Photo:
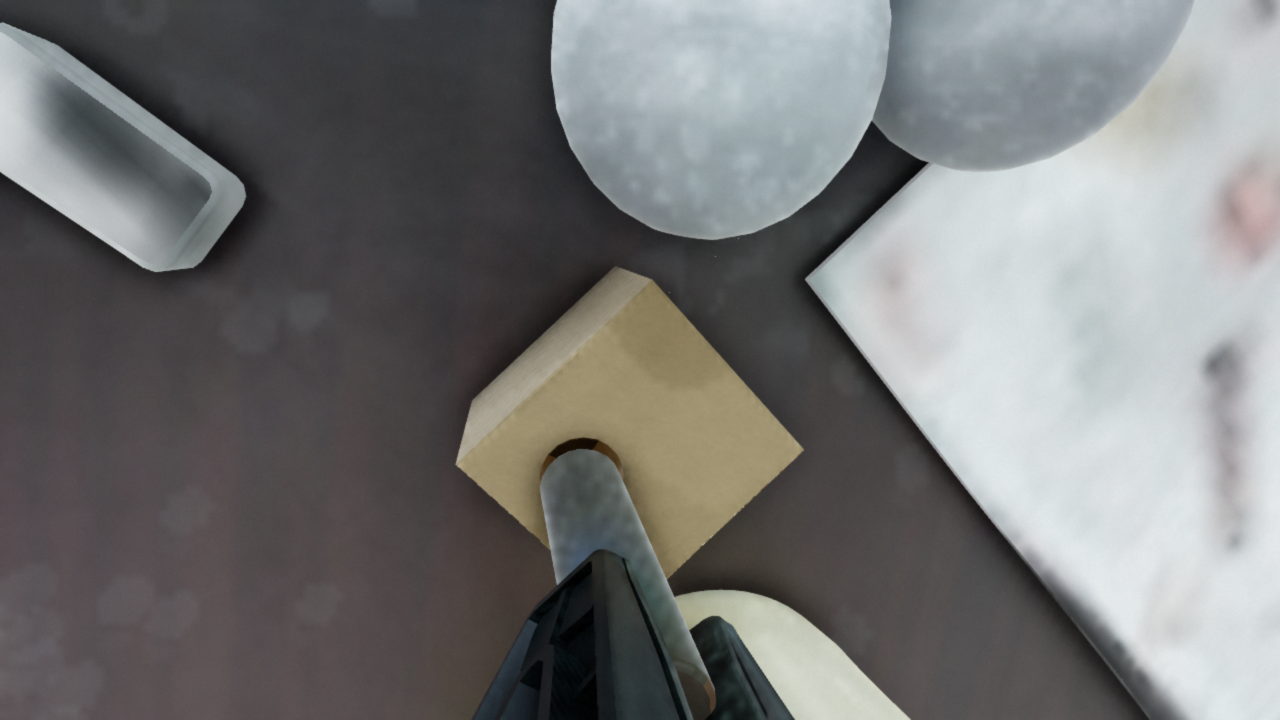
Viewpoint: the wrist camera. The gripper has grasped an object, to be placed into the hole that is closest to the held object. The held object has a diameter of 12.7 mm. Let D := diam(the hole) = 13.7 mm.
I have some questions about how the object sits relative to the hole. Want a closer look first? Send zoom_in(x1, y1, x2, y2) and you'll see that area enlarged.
zoom_in(480, 430, 650, 600)
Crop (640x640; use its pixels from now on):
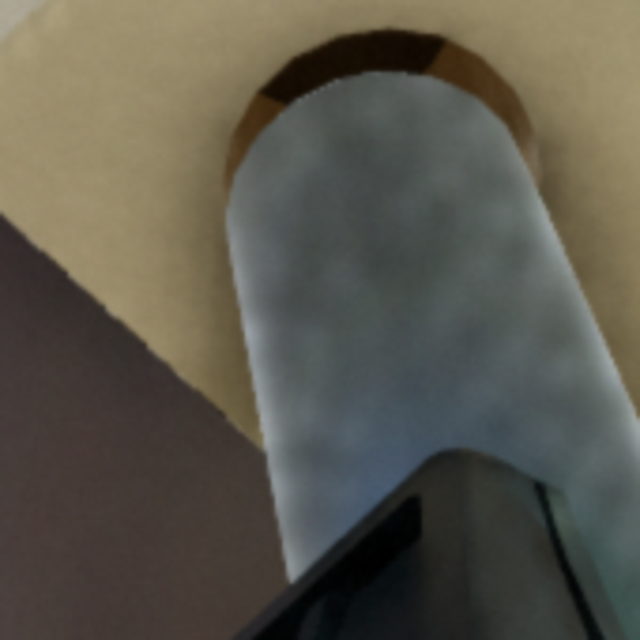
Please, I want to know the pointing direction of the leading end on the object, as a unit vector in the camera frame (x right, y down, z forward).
[-0.22, -0.28, 0.93]
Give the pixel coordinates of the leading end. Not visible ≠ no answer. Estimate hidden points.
[377, 203]
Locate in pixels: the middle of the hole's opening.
[383, 181]
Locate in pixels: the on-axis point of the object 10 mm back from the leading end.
[413, 322]
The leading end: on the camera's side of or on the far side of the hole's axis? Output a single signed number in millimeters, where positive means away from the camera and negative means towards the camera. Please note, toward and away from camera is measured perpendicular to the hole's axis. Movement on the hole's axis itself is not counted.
-0.2
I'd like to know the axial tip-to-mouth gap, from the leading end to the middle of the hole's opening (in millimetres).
2.9
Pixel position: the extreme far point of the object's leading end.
[409, 332]
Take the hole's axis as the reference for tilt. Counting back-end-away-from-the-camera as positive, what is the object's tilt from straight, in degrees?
6 degrees
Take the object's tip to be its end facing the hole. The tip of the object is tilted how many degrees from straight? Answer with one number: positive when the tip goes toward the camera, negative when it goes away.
+6°
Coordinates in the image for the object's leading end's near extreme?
[342, 69]
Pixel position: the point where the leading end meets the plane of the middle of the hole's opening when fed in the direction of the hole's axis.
[370, 179]
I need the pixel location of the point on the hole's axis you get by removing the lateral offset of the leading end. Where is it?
[390, 206]
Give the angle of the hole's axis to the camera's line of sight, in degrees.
22
